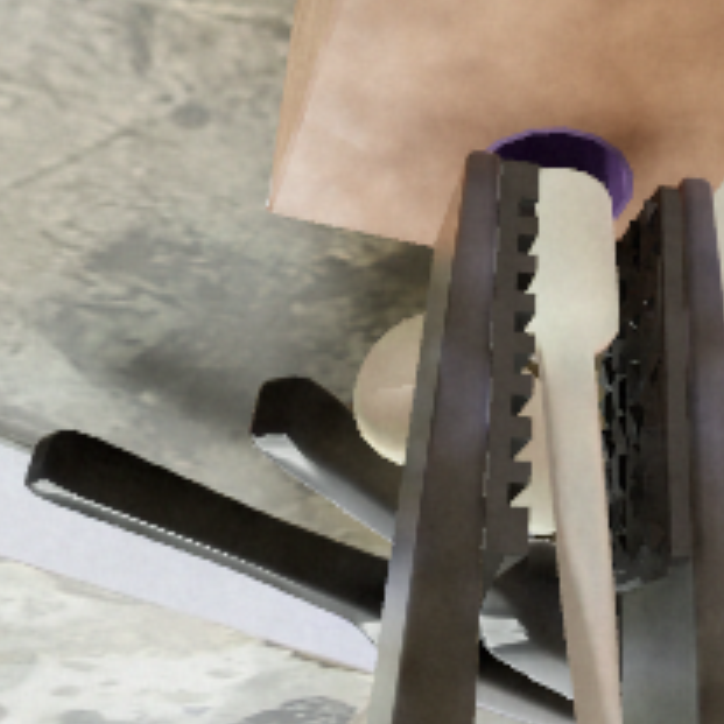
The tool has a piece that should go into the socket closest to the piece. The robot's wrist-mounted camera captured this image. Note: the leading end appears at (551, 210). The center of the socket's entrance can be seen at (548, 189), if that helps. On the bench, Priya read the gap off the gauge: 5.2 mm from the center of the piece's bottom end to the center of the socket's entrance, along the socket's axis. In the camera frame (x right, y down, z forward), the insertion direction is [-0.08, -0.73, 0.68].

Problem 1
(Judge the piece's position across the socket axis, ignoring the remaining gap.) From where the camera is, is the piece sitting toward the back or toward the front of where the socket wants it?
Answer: front
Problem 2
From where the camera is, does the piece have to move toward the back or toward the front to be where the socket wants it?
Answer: back
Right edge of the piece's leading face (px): (612, 205)
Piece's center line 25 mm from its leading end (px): (567, 388)
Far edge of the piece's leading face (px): (554, 250)
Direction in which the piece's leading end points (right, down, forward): [-0.08, -0.72, 0.68]
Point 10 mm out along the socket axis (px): (553, 252)
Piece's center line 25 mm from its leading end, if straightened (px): (567, 390)
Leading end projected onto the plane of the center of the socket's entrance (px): (548, 178)
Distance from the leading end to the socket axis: 2 mm
